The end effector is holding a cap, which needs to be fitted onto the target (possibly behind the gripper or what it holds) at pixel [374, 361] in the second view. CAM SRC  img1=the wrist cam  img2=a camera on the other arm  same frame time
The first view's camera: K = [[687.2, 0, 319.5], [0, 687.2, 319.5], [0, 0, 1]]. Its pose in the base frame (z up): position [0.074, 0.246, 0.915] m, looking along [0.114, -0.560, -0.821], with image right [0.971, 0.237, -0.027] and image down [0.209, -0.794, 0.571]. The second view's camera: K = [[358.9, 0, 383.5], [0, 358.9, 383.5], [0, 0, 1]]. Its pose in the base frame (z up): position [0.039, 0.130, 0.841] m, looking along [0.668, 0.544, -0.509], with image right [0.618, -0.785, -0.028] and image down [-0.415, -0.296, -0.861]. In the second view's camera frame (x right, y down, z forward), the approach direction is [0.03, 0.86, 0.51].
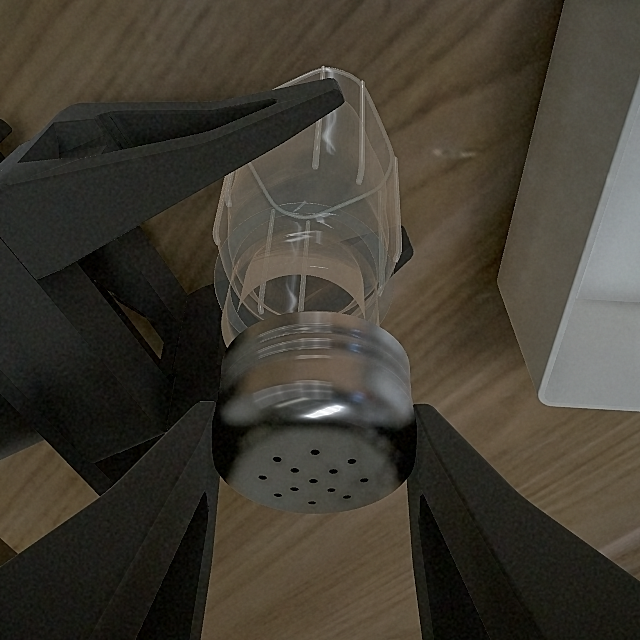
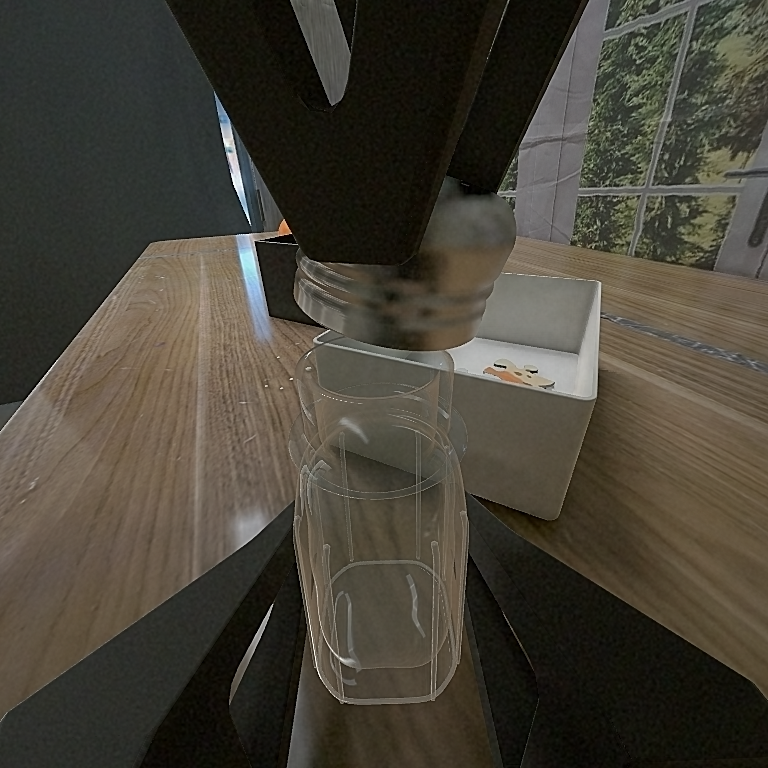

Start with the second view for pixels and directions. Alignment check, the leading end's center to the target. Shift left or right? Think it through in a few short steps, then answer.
Leading end at [388, 303], target at [374, 361]
Gap along the axis ≈ 10.7 mm
Pushed straight on, it lands at [389, 356]
Its miss has a component of 15.0 px right
Scale that way ≈ 5.17 px/mm
Offset = 15.0 / 5.17 = 2.9 mm
Final answer: Left

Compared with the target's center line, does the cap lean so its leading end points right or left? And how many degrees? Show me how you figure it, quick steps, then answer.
Leading end at [388, 303]
10 mm back along its center line: [400, 247]
If it were straight, that would be at [387, 245]
The difference has a component of 12.9 px right
At about 6.02 px/mm, that's 12.9 / 6.02 = 2.1 mm
Its back end leans asin(2.1 / 10) = 12° that way, so its leading end points left
Final answer: Left, 12 degrees

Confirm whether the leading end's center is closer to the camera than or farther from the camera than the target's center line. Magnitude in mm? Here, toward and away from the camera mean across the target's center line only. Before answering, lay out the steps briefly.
The second view: leading end at [388, 303], target at [374, 361]
The first view: leading end at [315, 373], target at [300, 330]
Let g be the gap along the axis, d the offset away from the second view's camera, and s the offset to the right in the second view
s ≈ 2.9 mm
In the second view it looks 10.5 mm out along the axis: 0.89 g + 0.45 d - 0.01 s = 10.5
In the first view it looks 3.4 mm across the axis (right is positive): 0.86 d + 0.51 s = 3.4
Solving: g = 10.7 mm, d = 2.2 mm
Final answer: Farther, 2.2 mm

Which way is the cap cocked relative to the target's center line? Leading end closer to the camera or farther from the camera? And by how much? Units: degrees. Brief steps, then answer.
If it were straight, the cap would be seen about 72° from end-on
It's seen about 68° from end-on
Its back end leans 72 - 68 = 4° closer to the camera, so its leading end points farther from the camera
Final answer: Farther, 4 degrees
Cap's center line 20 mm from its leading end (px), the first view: [313, 474]
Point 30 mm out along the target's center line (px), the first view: [290, 444]
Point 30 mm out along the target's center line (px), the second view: [366, 181]
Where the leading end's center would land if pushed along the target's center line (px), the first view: [317, 338]
